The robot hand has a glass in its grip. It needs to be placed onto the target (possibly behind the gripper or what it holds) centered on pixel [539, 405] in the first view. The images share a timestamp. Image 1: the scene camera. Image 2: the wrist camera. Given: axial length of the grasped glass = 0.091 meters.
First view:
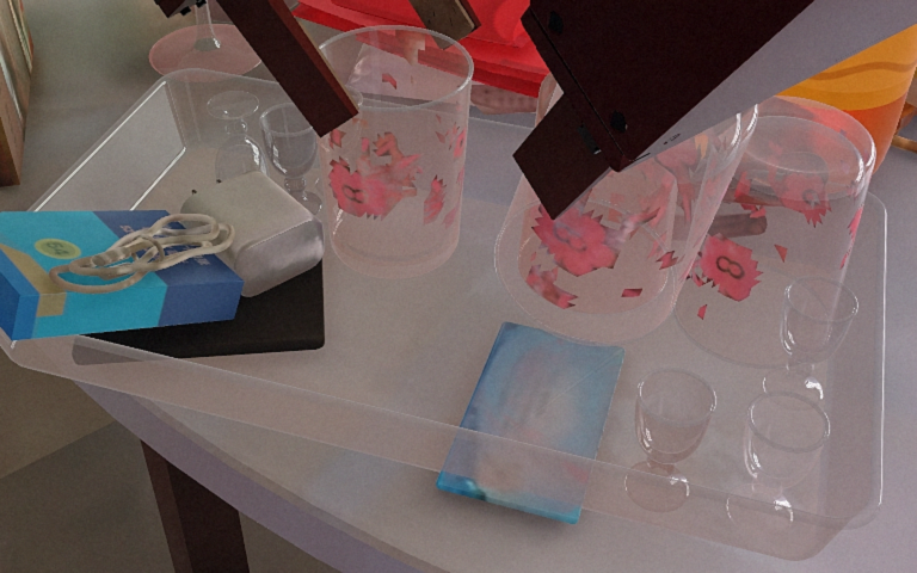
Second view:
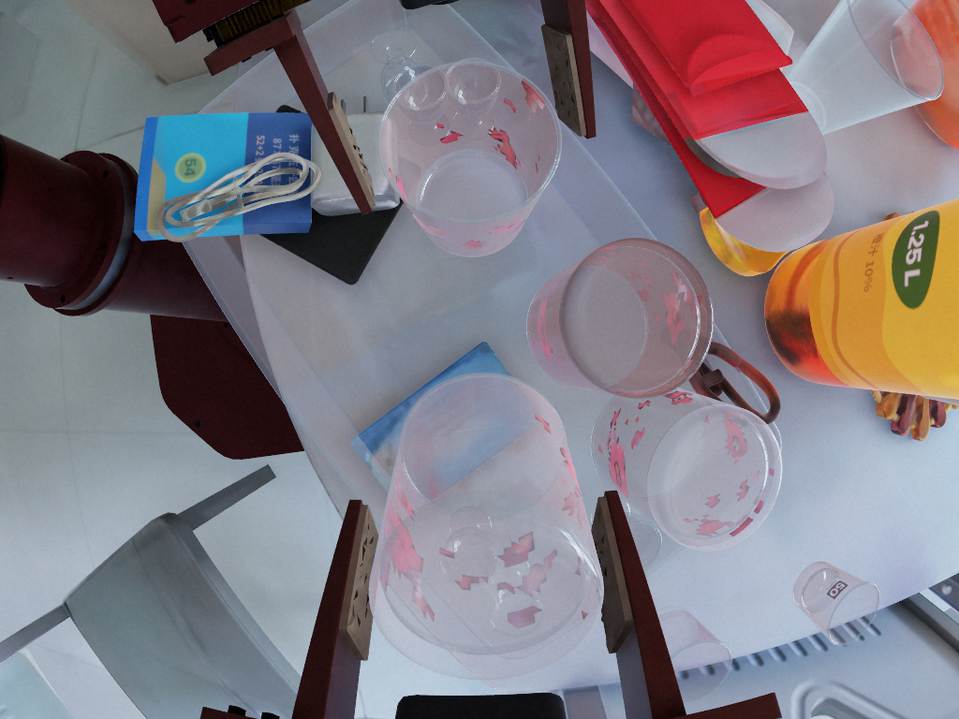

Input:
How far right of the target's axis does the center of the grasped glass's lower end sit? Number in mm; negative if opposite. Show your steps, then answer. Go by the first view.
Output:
Leading end at (586, 268), target at (539, 405)
Gap along the axis ≈ 61.0 mm
Pushed straight on, it lands at (571, 386)
Its miss has a component of 30.3 px right
Scale that way ≈ 2.57 px/mm
Offset = 30.3 / 2.57 = 11.8 mm
Answer: 11.8
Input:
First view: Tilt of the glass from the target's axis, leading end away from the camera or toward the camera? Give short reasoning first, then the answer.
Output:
Leading end at (586, 268)
30 mm back along its center line: (609, 214)
If it were straight, that would be at (594, 201)
The difference has a component of 9.5 px toward the camera
At about 1.77 px/mm, that's 9.5 / 1.77 = 5.4 mm
Its rear end leans asin(5.4 / 30) = 10° that way, so its leading end points away from the camera
Answer: Away
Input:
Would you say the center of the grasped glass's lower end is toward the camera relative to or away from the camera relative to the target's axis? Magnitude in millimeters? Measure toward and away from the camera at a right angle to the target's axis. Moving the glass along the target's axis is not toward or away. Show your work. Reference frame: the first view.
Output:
Leading end at (586, 268), target at (539, 405)
Gap along the axis ≈ 61.0 mm
Pushed straight on, it lands at (571, 386)
Its miss has a component of 22.4 px away from the camera
Scale that way ≈ 1.86 px/mm
Offset = 22.4 / 1.86 = 12.0 mm
Answer: Away, 12.0 mm
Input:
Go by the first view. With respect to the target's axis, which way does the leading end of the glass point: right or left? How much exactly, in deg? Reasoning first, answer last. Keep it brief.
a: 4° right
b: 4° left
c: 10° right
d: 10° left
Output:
Leading end at (586, 268)
30 mm back along its center line: (609, 214)
If it were straight, that would be at (594, 201)
The difference has a component of 15.9 px right
At about 2.98 px/mm, that's 15.9 / 2.98 = 5.3 mm
Its rear end leans asin(5.3 / 30) = 10° that way, so its leading end points left
Answer: d
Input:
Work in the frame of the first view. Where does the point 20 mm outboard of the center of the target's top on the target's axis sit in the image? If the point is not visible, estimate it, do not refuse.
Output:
(542, 369)
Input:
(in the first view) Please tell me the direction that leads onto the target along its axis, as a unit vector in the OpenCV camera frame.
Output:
[-0.02, 0.75, 0.66]
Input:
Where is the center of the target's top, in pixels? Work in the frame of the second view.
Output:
(450, 428)
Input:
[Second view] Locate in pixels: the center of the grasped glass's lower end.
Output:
(483, 451)
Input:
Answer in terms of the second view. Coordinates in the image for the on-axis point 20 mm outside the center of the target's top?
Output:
(447, 435)
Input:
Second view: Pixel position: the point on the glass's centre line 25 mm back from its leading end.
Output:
(484, 482)
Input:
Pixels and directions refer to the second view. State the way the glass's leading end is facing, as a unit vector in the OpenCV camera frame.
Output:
[-0.01, -0.27, 0.96]
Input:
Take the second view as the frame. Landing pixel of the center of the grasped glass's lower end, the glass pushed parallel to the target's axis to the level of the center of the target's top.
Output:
(482, 427)
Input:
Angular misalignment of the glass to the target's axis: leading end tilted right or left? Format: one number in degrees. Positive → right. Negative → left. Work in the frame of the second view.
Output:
0
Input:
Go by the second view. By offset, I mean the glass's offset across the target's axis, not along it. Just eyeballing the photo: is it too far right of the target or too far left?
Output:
It's too far right.
